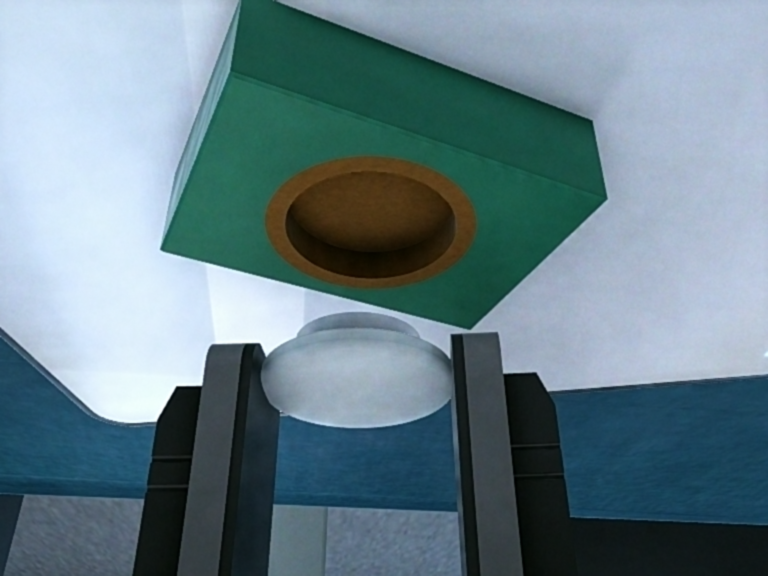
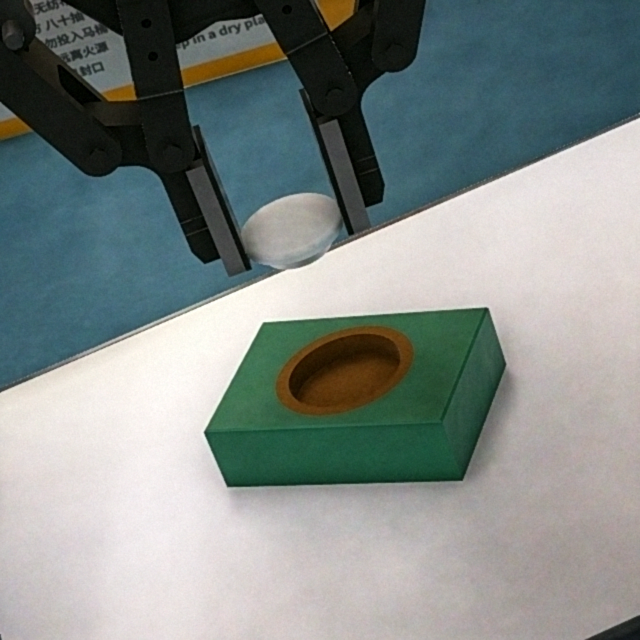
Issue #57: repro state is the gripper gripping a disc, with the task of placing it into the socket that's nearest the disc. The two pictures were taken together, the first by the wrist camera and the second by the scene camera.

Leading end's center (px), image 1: (358, 342)
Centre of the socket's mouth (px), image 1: (370, 229)
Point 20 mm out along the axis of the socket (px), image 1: (369, 318)
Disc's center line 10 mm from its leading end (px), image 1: (357, 402)
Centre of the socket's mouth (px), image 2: (344, 369)
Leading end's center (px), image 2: (298, 247)
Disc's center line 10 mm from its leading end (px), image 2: (288, 219)
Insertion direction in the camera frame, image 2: [0.30, 0.80, 0.53]
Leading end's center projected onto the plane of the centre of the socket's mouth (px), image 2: (334, 343)
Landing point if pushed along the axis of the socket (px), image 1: (362, 179)

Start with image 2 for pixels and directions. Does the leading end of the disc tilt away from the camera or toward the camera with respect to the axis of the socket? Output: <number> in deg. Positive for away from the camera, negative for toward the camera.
3

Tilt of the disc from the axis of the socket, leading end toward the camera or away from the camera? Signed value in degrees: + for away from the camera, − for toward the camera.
3

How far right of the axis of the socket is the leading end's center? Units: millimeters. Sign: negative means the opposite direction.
-0.1

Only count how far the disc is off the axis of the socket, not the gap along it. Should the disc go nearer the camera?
Yes

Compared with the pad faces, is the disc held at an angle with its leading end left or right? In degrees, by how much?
0°

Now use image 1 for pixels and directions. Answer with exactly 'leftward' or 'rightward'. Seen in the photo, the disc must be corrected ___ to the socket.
rightward

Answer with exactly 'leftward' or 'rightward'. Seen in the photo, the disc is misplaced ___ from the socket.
leftward
